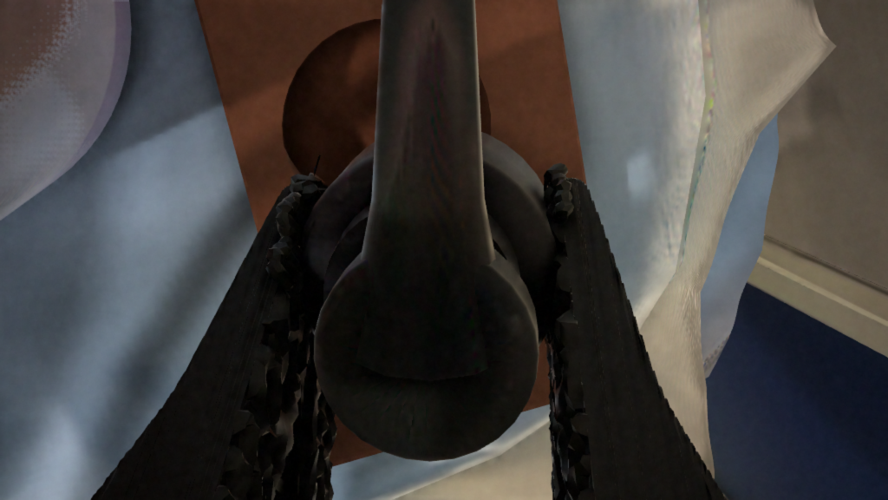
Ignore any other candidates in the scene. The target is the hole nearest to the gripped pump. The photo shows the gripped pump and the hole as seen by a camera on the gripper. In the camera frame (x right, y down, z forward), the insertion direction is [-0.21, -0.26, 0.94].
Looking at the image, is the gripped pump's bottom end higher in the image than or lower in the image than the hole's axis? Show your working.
Leading end at x=439, y=242, hole at x=388, y=128
Gap along the axis ≈ 31.0 mm
Pushed straight in, it lands at x=400, y=194
Its miss has a component of 66.8 px down in the image
Scale that way ≈ 6.23 px/mm
Offset = 66.8 / 6.23 = 10.7 mm
Answer: lower

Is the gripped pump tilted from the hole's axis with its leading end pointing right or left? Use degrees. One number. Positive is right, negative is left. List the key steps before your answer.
Leading end at x=439, y=242
30 mm back along its center line: x=416, y=316
If it were straight, that would be at x=500, y=317
The difference has a component of 82.2 px left
At about 9.86 px/mm, that's 82.2 / 9.86 = 8.3 mm
Its tail end leans asin(8.3 / 30) = 16° that way, so its leading end points right
Answer: 16

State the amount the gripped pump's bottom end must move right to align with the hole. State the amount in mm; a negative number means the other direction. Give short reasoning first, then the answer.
Leading end at x=439, y=242, hole at x=388, y=128
Gap along the axis ≈ 31.0 mm
Pushed straight in, it lands at x=400, y=194
Its miss has a component of 11.1 px right
Scale that way ≈ 6.22 px/mm
Offset = 11.1 / 6.22 = 1.8 mm
Answer: -1.8

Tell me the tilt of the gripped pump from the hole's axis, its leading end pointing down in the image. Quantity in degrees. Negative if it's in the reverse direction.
1

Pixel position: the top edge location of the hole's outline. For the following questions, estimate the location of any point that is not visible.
x=387, y=18

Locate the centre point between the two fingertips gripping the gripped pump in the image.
x=437, y=197

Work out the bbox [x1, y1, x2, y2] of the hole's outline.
[282, 18, 490, 231]

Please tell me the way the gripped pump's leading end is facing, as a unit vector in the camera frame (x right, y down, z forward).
[0.07, -0.25, 0.97]

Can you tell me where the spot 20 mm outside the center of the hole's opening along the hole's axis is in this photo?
x=410, y=147
